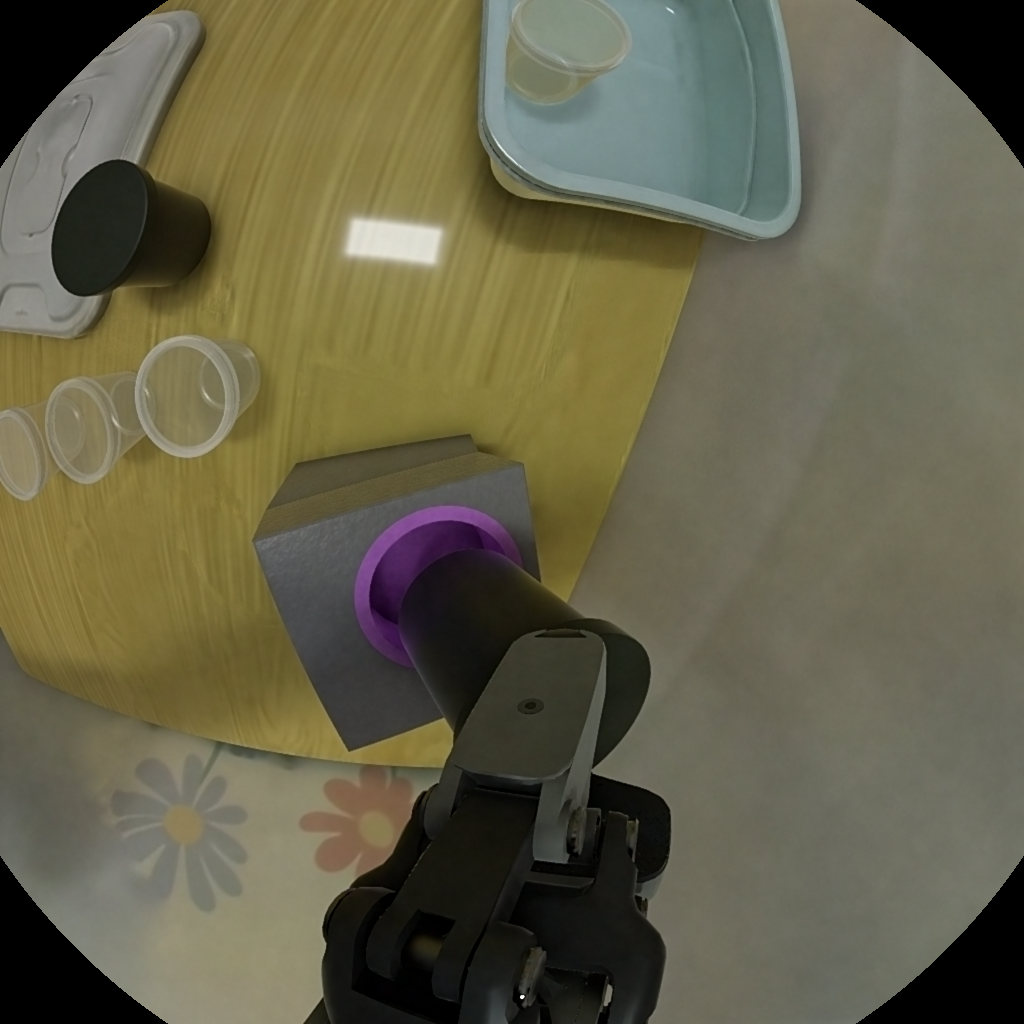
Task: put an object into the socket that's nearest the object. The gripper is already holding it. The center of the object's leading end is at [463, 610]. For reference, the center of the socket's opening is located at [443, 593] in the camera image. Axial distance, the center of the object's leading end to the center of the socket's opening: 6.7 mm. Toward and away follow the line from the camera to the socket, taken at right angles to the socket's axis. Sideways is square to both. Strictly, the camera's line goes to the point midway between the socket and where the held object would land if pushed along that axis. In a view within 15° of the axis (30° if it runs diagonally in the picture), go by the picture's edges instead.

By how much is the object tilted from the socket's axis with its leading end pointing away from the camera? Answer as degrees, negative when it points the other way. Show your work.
If it were straight, the object would be seen about 33° from end-on
It's seen about 38° from end-on
Its tail end leans 38 - 33 = 5° further from the camera, so its leading end points nearer to the camera
=> -5

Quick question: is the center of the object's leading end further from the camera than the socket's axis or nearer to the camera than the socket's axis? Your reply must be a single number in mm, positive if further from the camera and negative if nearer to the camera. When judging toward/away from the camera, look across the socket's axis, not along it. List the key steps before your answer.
Leading end at [463, 610], socket at [443, 593]
Gap along the axis ≈ 6.7 mm
Pushed straight in, it lands at [457, 603]
Its miss has a component of 16.4 px further from the camera
Scale that way ≈ 2.08 px/mm
Offset = 16.4 / 2.08 = 7.9 mm
=> 7.9

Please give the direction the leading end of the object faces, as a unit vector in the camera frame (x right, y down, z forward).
[-0.49, -0.28, 0.83]

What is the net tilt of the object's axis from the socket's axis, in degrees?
5
